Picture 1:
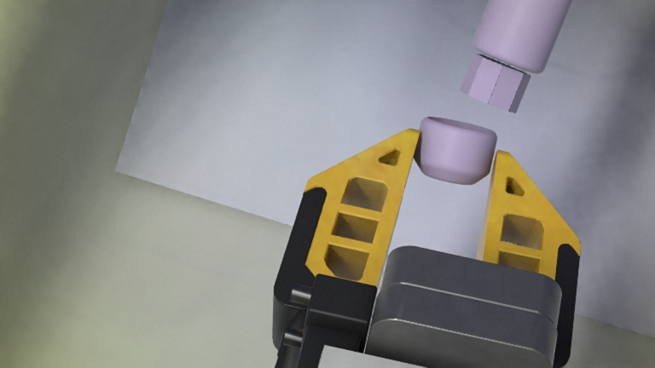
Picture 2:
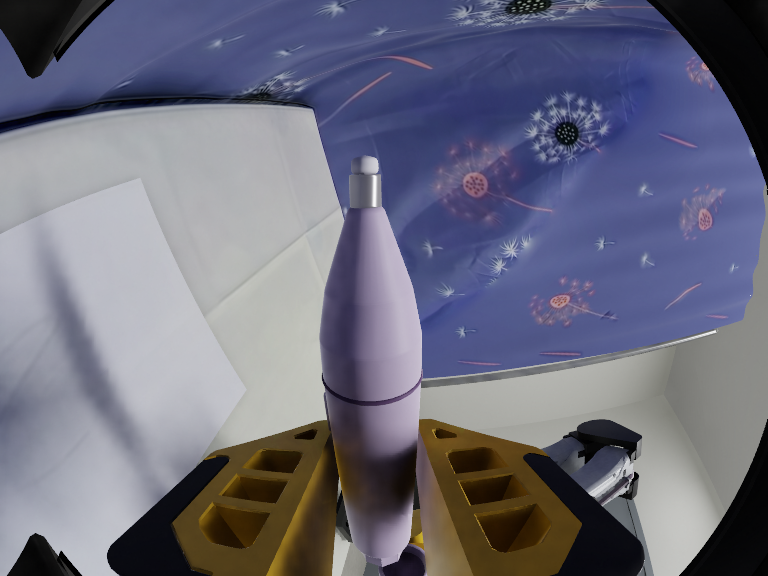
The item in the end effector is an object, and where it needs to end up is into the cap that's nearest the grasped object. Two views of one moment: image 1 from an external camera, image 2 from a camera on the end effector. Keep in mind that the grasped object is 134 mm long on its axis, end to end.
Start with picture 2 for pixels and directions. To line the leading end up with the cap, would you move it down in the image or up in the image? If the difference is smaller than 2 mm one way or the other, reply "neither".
down

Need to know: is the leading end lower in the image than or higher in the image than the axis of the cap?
higher

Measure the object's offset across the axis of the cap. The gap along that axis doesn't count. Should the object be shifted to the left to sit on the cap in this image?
No

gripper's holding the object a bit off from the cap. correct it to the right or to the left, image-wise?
to the right

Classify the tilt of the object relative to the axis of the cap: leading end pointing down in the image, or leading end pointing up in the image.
down

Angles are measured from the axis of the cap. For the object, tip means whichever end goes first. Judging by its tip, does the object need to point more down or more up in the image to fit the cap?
up
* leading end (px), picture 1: (487, 101)
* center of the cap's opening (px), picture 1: (460, 124)
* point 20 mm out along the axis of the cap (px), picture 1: (476, 53)
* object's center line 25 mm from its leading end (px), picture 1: (521, 18)
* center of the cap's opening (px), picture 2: (404, 565)
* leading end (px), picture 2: (381, 548)
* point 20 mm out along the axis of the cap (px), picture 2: (406, 554)
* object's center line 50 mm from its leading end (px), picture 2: (377, 480)
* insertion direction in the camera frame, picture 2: [0.02, 0.87, 0.50]
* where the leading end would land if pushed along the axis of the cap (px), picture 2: (382, 552)
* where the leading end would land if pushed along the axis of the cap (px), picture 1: (482, 126)

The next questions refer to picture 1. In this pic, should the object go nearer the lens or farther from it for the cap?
Nearer

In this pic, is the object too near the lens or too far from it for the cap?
Too far
